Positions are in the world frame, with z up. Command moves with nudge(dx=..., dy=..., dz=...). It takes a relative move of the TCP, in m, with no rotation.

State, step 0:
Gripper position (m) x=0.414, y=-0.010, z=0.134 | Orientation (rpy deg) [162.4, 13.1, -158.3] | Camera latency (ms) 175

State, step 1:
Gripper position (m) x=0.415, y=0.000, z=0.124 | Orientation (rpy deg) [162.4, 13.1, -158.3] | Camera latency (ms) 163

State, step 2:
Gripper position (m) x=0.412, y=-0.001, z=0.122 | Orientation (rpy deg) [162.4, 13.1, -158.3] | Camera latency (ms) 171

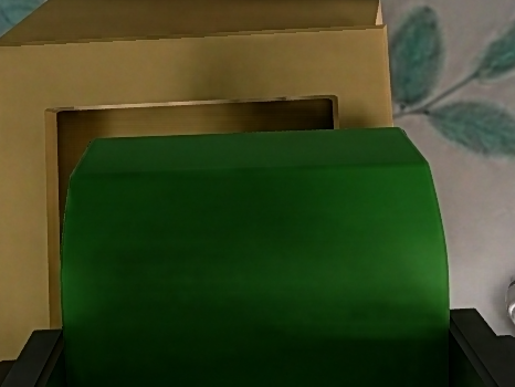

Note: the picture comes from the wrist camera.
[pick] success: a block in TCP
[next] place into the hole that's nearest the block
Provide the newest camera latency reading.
171 ms
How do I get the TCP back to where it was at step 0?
nudge(dx=0.002, dy=-0.009, dz=0.012)
